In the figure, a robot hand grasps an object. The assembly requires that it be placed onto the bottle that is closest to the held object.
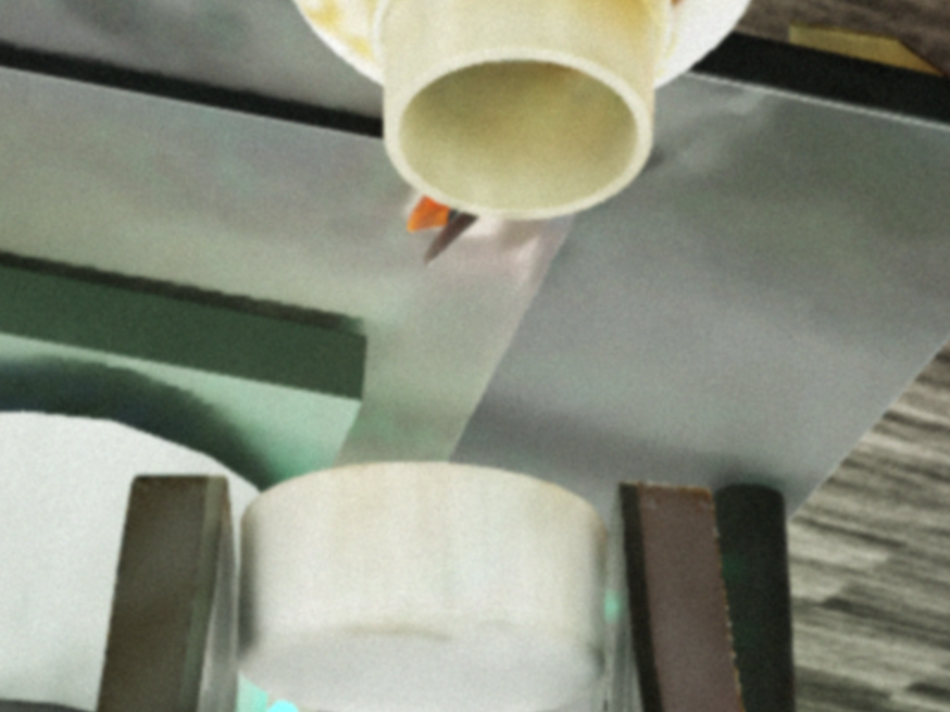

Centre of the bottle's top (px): [518, 141]
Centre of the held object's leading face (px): [423, 527]
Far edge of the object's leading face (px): [425, 585]
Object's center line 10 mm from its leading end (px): [420, 659]
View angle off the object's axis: 69.9°
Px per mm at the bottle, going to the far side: 8.1
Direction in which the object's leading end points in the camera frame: [0.02, -0.88, 0.47]
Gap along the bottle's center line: 29.5 mm
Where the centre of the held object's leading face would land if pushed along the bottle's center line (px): [435, 210]
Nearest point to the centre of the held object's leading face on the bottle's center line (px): [515, 466]
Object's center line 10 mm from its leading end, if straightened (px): [418, 652]
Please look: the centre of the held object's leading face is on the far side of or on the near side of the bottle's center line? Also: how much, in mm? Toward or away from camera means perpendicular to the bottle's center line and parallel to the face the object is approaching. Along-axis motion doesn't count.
9.3 mm to the far side
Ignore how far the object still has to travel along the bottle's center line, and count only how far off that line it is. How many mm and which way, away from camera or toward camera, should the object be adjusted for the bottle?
9.3 mm toward the camera.
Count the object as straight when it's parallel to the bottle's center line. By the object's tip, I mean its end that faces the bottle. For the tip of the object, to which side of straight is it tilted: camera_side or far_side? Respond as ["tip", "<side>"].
["tip", "camera_side"]
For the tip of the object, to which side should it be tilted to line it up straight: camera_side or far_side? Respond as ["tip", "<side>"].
["tip", "far_side"]
